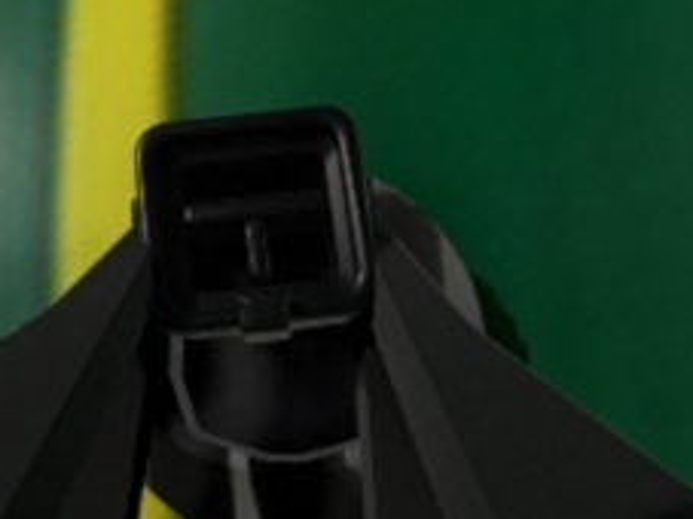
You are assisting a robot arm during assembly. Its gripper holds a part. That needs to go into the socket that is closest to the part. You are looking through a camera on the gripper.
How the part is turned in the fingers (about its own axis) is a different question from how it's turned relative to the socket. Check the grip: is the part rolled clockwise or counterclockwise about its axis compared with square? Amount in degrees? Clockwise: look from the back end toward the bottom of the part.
Counterclockwise, 9°
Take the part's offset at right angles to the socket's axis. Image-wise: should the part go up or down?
Down
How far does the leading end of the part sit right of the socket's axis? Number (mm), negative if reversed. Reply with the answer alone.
-4.5
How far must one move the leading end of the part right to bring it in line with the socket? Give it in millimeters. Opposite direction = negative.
4.5
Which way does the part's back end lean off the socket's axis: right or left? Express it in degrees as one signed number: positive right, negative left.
-1
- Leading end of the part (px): [259, 249]
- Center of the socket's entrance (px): [288, 349]
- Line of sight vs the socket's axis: 4°
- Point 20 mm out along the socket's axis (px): [290, 338]
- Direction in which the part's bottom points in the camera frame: [-0.03, 0.40, 0.92]
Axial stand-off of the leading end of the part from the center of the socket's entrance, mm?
Unclear when looking along the axis: roughly 0 to 5 mm. A look from the side would help.
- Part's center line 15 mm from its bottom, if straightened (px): [257, 229]
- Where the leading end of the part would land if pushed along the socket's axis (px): [259, 249]
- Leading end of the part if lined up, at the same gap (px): [288, 349]
